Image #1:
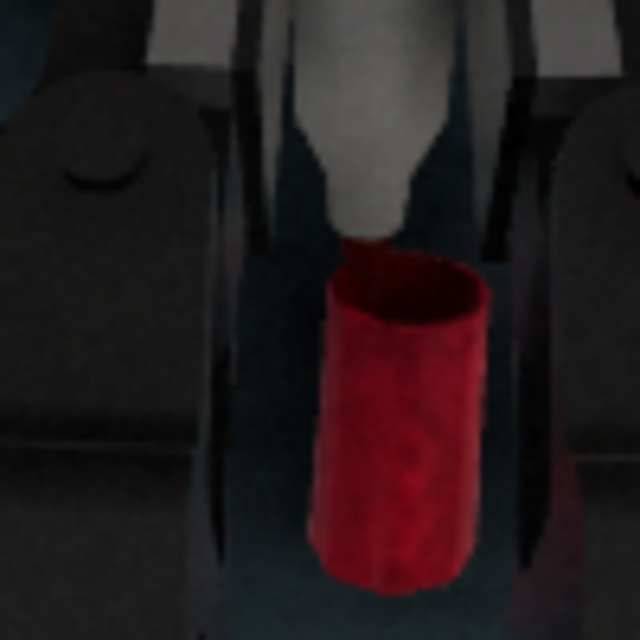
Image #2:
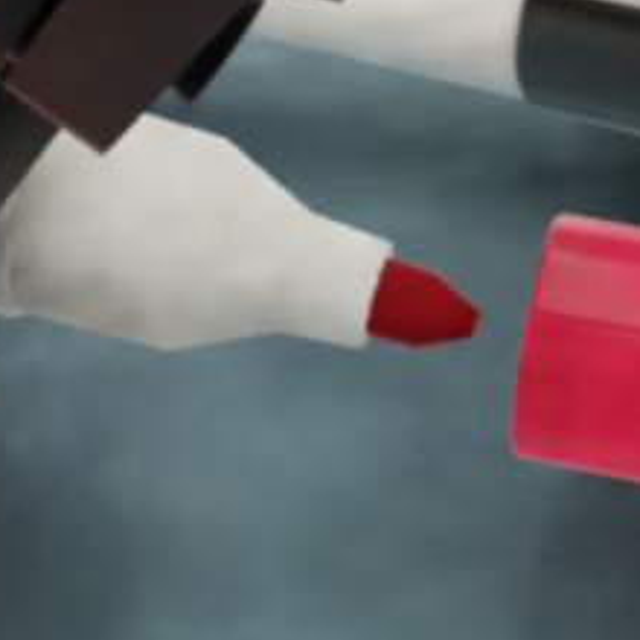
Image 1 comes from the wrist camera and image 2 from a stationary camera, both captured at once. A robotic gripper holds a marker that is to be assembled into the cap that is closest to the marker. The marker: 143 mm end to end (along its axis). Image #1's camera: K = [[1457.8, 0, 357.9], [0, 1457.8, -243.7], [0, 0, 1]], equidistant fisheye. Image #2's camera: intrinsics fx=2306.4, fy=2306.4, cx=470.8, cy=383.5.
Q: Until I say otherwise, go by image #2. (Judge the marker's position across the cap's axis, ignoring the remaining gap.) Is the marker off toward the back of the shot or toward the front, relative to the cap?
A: Toward the front

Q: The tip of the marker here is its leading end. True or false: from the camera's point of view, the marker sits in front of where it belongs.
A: True

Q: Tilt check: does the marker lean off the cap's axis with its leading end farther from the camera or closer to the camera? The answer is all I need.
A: farther

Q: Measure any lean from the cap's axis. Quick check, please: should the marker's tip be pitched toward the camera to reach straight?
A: Yes

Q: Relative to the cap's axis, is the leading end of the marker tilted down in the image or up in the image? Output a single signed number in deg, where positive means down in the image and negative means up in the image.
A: 5.3

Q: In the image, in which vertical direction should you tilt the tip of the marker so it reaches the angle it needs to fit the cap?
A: Up
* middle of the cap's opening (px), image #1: (408, 288)
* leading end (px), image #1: (363, 273)
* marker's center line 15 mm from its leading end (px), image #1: (369, 131)
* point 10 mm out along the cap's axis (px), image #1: (414, 191)
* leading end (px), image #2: (476, 324)
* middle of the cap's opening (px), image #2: (536, 334)
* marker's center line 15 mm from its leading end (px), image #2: (229, 253)
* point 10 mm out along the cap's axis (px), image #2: (375, 303)
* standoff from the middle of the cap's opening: 0.30 cm
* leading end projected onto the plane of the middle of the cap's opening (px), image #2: (527, 333)
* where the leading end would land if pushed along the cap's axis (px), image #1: (362, 302)

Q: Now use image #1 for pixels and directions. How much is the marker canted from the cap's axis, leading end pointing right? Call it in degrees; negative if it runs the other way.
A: 0.2

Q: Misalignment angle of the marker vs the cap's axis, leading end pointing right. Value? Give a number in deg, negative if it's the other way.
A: 0.2

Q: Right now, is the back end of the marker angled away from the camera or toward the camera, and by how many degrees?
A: Toward the camera, 7.0 degrees

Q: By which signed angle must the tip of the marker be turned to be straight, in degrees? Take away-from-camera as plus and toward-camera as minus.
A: -7.0°
